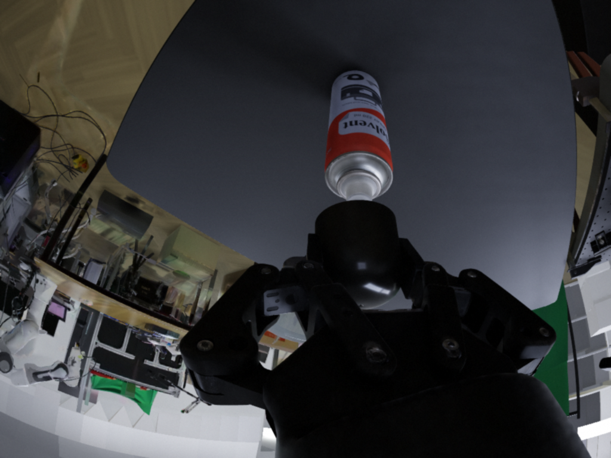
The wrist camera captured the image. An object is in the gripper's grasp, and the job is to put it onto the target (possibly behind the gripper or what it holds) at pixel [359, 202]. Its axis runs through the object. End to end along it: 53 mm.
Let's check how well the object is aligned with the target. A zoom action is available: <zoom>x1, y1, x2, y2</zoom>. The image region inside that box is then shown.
<zoom>280, 150, 460, 330</zoom>
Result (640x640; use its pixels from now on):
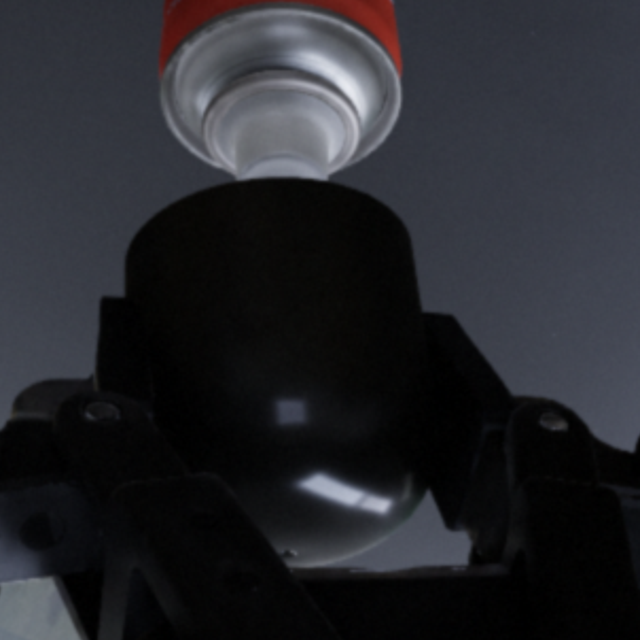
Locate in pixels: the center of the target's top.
(281,186)
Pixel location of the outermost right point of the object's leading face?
(411,259)
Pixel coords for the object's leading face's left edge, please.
(125,274)
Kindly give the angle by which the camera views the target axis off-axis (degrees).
50
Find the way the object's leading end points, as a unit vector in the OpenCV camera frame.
[0.04, -0.84, 0.54]
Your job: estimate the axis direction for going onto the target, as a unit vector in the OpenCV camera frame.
[0.11, -0.83, 0.55]
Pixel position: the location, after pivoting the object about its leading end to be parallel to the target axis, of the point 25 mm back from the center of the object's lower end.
(266,390)
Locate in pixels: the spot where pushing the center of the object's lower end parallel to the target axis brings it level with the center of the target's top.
(269,181)
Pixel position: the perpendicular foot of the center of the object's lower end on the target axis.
(282,271)
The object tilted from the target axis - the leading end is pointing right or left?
Left
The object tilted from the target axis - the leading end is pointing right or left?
Left
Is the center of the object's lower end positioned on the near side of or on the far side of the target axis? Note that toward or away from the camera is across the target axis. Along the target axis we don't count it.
Near side
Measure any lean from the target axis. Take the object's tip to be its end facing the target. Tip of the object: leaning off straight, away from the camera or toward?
Toward
